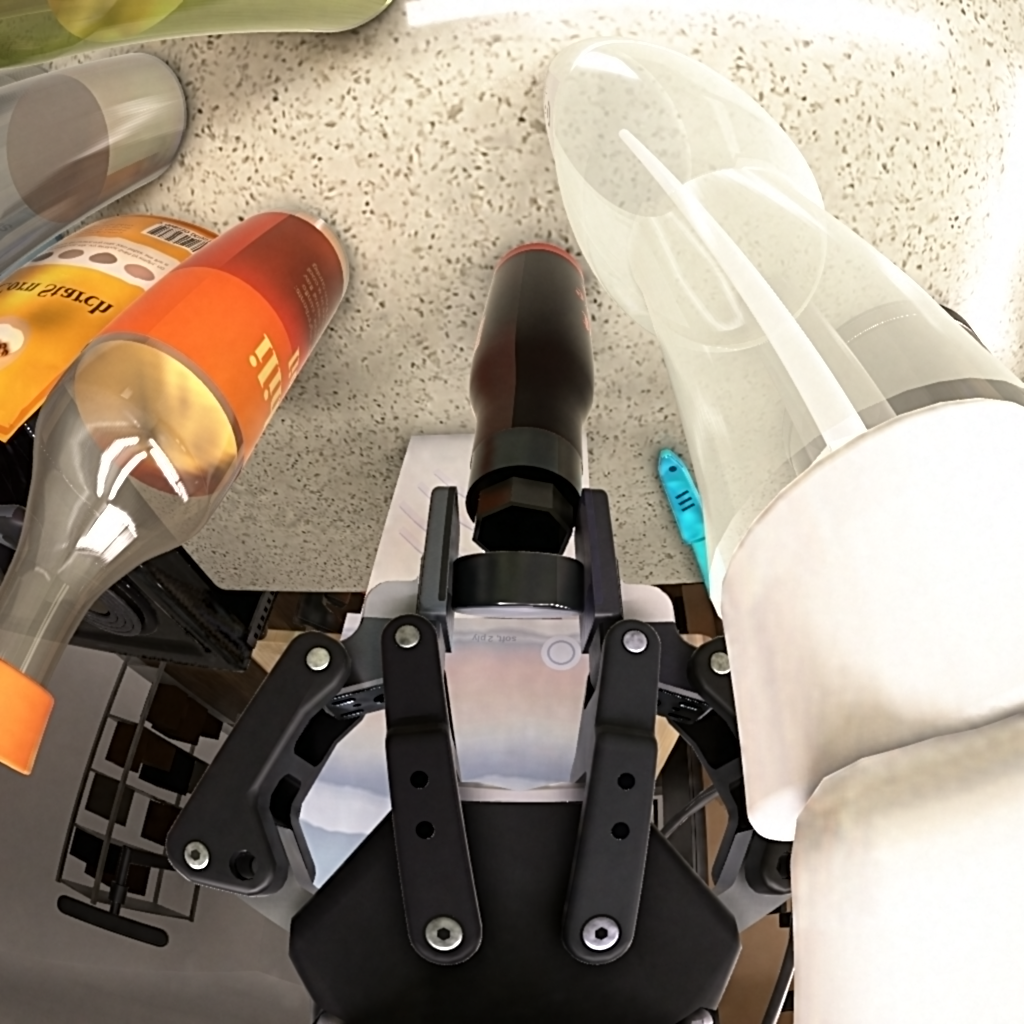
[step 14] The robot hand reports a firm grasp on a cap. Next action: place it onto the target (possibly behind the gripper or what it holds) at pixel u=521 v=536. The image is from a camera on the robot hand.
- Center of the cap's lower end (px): [518, 563]
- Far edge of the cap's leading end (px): [516, 573]
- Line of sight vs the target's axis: 51 degrees
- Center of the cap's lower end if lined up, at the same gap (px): [519, 570]
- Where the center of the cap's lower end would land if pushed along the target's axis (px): [520, 529]
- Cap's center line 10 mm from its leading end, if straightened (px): [515, 597]
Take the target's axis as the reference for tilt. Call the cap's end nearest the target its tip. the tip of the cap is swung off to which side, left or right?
left
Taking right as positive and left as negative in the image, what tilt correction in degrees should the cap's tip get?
3°
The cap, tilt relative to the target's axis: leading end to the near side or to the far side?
Near side
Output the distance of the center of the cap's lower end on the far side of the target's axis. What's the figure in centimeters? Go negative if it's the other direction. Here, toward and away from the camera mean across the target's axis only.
-0.28
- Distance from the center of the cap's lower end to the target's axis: 0.29 cm
